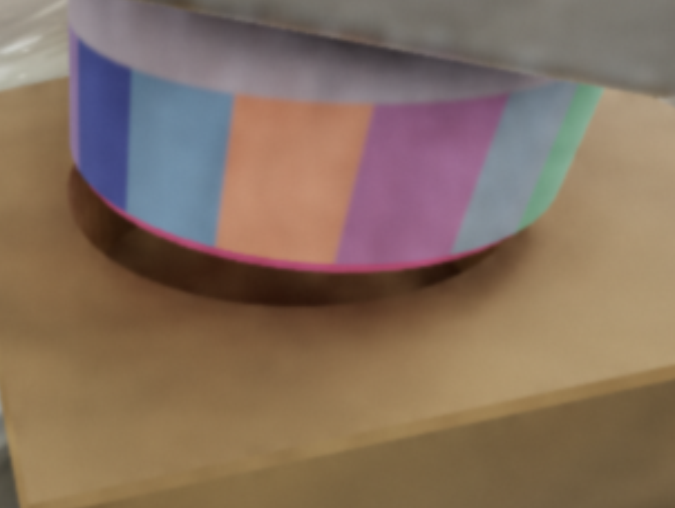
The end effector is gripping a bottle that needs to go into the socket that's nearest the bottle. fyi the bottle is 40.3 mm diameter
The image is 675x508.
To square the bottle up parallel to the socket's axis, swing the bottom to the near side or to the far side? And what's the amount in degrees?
3.0 deg to the far side

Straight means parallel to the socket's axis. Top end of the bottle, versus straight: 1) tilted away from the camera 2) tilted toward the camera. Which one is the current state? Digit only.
1

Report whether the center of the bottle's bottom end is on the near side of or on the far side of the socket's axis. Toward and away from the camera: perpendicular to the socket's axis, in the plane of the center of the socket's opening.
Near side

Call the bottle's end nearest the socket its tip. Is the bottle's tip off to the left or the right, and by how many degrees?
The left, 4.6°
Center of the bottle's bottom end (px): (290, 155)
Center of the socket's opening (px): (276, 169)
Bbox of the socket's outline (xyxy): [68, 78, 527, 306]
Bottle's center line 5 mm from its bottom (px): (300, 103)
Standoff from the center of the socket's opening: 4 mm
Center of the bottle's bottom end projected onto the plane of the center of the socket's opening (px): (287, 191)
